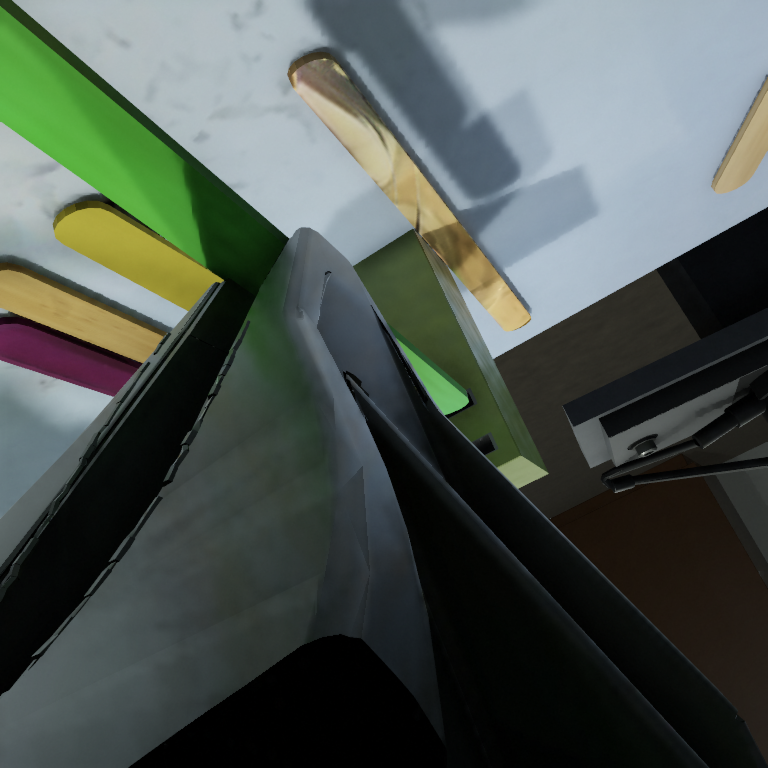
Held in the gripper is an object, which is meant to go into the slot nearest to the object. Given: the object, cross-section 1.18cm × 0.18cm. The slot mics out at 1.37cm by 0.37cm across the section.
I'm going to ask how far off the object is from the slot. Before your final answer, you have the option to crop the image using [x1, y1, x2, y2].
[360, 330, 510, 480]
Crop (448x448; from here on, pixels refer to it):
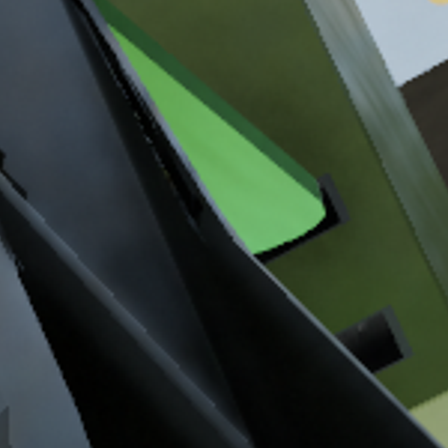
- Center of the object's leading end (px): (264, 238)
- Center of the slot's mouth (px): (249, 244)
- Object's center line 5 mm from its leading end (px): (237, 216)
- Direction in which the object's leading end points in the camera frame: [0.44, 0.32, 0.84]
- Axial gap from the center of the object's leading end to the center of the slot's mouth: 4.5 mm
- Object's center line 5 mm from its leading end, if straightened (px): (238, 221)
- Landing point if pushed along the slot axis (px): (286, 252)

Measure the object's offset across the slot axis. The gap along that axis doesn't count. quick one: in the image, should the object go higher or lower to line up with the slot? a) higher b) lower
a

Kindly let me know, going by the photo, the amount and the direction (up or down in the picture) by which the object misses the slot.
Down, 0.9 mm

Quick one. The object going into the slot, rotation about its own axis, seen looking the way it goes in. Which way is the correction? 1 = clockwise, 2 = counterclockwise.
2

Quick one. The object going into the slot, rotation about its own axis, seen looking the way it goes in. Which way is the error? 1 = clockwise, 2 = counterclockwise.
1

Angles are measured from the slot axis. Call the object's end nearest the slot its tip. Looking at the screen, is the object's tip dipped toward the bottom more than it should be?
Yes

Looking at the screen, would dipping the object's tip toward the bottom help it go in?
No

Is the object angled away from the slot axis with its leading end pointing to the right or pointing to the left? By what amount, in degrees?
Right, 1°
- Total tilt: 4°
